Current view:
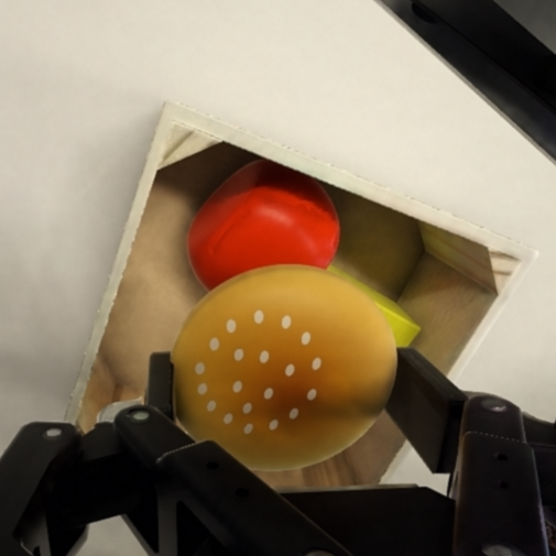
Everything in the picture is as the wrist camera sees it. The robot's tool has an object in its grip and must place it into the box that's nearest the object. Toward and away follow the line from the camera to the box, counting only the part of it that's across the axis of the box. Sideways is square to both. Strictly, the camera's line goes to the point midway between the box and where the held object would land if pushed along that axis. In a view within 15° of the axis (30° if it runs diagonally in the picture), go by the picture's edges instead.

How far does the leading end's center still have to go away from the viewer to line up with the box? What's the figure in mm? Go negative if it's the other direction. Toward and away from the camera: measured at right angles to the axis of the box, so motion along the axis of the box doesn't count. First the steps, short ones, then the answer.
Leading end at (278, 366), box at (278, 361)
Gap along the axis ≈ 21.8 mm
Pushed straight in, it lands at (268, 337)
Its miss has a component of 26.2 px toward the viewer
Scale that way ≈ 2.5 px/mm
Offset = 26.2 / 2.5 = 10.5 mm
=> 10.5
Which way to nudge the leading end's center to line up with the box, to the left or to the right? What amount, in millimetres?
right, 0.6 mm
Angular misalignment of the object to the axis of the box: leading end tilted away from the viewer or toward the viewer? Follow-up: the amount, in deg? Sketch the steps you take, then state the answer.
If it were straight, the object would be seen about 30° from end-on
It's seen about 32° from end-on
Its tail end leans 32 - 30 = 2° away from the viewer, so its leading end points toward the viewer
=> toward, 2 degrees
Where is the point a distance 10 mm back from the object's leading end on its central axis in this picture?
(284, 383)
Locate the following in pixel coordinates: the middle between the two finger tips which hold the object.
(275, 369)
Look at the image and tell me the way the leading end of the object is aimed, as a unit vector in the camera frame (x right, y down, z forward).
[-0.05, -0.45, 0.89]
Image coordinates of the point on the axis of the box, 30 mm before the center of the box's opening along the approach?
(294, 406)
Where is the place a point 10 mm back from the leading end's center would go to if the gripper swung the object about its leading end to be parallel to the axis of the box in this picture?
(284, 382)
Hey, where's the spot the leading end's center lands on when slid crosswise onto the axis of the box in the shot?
(289, 392)
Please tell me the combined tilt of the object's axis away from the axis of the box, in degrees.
2 degrees
